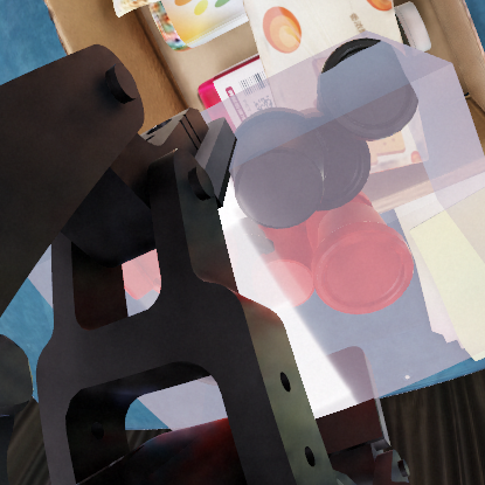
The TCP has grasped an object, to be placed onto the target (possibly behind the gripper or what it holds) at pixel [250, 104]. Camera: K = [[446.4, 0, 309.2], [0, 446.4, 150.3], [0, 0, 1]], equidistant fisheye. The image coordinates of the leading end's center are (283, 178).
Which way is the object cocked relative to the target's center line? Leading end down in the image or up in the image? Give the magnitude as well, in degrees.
Down, 1 deg
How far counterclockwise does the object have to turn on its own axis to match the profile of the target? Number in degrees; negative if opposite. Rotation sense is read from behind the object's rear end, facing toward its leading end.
-1
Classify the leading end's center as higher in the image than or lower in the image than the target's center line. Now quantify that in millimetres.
Higher, 11.6 mm
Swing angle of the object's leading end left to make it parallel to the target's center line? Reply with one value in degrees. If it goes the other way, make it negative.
-10
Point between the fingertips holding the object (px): (273, 266)
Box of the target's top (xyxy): [200, 56, 293, 147]
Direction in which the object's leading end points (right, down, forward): [-0.07, -0.33, 0.94]
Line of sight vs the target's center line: 20 deg
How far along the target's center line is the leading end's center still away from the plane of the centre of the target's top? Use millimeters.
Can't tell exactly from this far: about 155 to 191 mm. A closer look would settle it.
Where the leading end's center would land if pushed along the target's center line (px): (319, 91)
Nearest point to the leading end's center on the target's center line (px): (165, 197)
